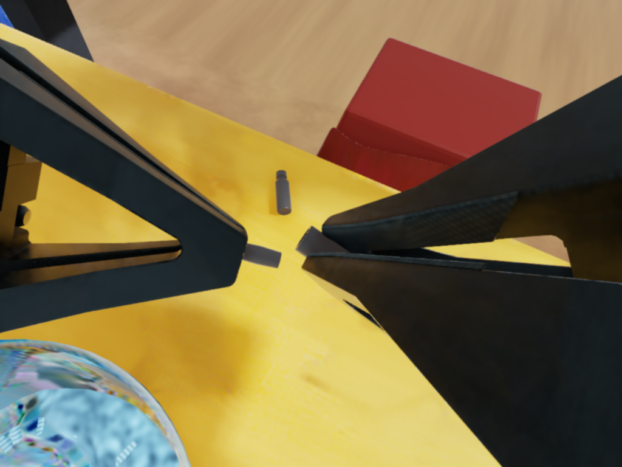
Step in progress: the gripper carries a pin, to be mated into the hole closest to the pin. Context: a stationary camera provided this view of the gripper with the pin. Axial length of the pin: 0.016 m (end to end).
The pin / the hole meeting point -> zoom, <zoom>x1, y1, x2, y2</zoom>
<zoom>210, 200, 330, 320</zoom>
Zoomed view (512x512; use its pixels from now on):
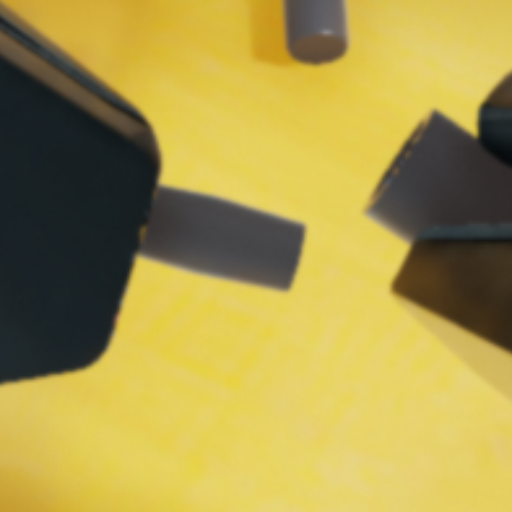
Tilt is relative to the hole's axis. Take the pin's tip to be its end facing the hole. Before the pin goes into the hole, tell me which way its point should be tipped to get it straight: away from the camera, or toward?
Toward
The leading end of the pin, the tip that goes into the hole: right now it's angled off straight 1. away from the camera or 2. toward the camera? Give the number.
1
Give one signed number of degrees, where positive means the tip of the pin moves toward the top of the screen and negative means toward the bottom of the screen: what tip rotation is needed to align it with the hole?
-19
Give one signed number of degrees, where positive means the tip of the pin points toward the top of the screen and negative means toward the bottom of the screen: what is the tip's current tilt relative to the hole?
19
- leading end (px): (296, 257)
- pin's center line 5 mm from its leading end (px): (220, 238)
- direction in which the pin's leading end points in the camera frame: [0.95, 0.26, 0.17]
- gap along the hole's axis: 2.1 mm
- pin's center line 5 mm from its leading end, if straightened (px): (231, 214)
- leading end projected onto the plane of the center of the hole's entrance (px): (323, 275)
